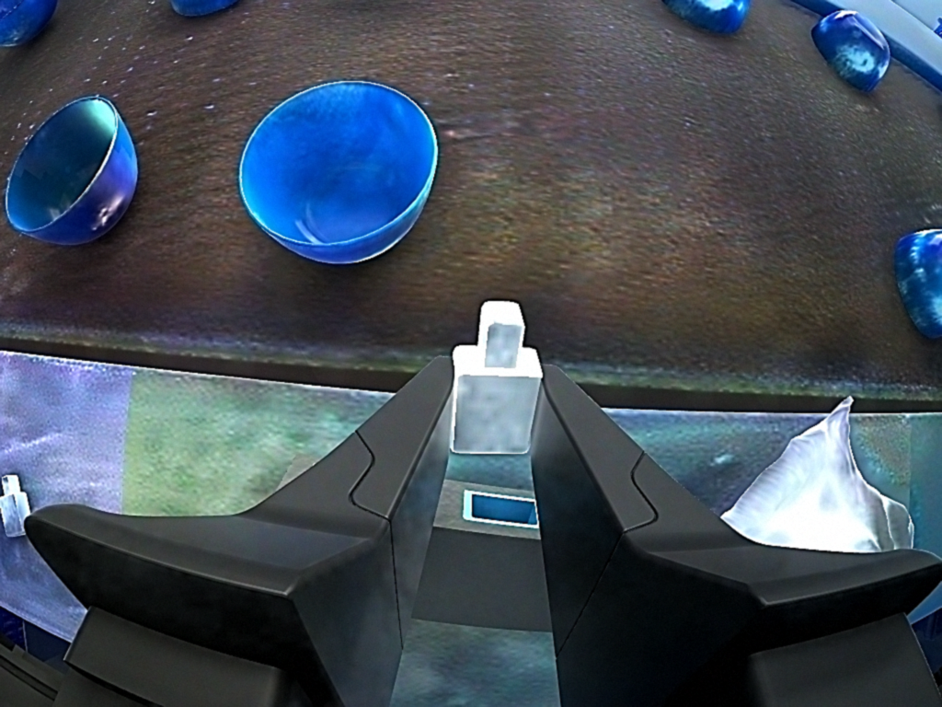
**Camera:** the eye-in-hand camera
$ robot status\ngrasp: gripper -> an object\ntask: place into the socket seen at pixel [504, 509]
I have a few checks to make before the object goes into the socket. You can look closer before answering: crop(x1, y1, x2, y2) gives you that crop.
crop(270, 260, 660, 650)
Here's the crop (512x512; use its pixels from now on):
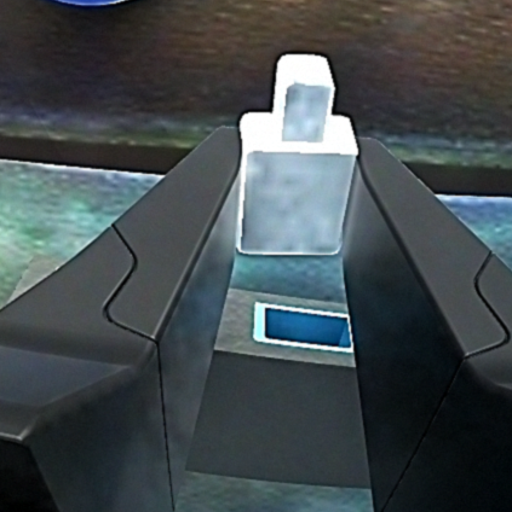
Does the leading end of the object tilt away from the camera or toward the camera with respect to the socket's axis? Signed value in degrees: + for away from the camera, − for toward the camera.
11
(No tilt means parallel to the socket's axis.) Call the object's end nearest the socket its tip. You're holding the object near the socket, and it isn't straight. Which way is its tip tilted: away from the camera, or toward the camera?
away
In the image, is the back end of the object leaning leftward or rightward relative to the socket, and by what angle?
Leftward, 3°
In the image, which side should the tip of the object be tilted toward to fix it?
Left
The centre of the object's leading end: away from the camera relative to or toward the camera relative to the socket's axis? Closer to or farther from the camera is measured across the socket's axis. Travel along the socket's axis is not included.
toward
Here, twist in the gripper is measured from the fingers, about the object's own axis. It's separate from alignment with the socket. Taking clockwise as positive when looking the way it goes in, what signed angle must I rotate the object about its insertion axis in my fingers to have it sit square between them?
5°
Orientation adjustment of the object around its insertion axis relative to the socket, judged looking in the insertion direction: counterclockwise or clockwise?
clockwise
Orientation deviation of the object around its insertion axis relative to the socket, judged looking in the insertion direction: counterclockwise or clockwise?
counterclockwise
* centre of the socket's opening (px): x=307, y=327
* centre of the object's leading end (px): x=286, y=237
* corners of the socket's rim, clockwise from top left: x=265, y=307, x=347, y=317, x=351, y=348, x=264, y=338
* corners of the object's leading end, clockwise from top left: x=235, y=218, x=333, y=220, x=340, y=257, x=235, y=255
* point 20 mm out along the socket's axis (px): x=328, y=251
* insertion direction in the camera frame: [-0.17, 0.91, 0.38]
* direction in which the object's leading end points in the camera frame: [-0.07, 0.84, 0.54]
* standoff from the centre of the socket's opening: 29.3 mm
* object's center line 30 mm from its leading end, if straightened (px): x=323, y=68
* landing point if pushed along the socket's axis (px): x=258, y=360
